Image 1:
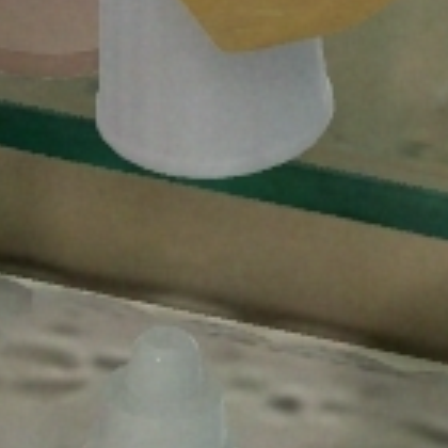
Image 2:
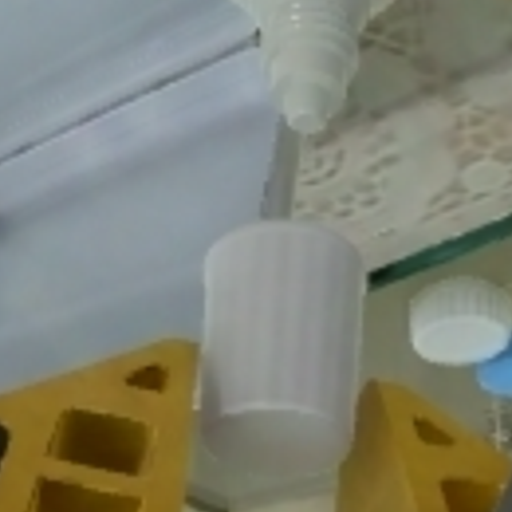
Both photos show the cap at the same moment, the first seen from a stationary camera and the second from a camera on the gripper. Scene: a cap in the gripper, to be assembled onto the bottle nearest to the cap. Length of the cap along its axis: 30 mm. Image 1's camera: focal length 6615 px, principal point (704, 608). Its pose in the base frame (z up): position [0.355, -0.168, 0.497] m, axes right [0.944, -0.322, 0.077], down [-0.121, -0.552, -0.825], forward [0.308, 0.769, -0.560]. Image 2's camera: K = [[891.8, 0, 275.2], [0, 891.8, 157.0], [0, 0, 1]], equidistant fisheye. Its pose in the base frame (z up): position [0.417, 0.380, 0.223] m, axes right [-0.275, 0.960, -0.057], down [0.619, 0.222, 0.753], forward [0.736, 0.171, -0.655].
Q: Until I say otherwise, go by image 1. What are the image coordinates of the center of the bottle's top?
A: (166, 337)
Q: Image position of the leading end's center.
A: (215, 114)
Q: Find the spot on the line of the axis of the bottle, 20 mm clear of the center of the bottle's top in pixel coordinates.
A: (172, 176)
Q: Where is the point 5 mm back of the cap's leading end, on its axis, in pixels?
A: (212, 74)
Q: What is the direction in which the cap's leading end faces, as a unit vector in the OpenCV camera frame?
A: [0.02, 0.79, 0.61]
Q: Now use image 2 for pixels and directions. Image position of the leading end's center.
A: (285, 272)
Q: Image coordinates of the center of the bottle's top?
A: (307, 124)
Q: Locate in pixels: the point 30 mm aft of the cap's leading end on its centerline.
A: (275, 446)
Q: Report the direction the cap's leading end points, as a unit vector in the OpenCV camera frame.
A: [0.05, -0.68, 0.73]
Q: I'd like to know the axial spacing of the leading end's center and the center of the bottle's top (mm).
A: 27.6 mm
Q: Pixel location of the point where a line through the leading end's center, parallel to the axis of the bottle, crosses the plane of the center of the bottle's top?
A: (293, 138)
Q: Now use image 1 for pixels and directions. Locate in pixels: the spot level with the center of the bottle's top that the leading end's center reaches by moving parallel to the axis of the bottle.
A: (206, 338)
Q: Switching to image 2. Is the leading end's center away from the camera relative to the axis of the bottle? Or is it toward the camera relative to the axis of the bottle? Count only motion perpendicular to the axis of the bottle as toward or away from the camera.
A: Away
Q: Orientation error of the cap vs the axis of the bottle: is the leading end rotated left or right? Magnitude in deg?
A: 0°
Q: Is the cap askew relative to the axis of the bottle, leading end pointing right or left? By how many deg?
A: 0°
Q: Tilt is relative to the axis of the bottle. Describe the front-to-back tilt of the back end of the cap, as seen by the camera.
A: Leaning toward the camera
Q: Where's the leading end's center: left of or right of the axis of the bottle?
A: Left
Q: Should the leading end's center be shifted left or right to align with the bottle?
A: Right
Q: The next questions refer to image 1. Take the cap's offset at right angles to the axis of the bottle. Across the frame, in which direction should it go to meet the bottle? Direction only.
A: left
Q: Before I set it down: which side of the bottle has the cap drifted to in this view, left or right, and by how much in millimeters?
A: Right, 4.2 millimeters
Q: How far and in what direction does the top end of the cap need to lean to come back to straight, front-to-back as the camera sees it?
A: 3° away from the camera
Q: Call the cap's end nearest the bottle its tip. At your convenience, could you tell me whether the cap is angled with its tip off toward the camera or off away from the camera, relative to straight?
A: Away
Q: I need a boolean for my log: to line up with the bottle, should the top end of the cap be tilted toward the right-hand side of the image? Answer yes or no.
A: yes
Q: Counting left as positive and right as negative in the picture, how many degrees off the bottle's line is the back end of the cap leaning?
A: 5°
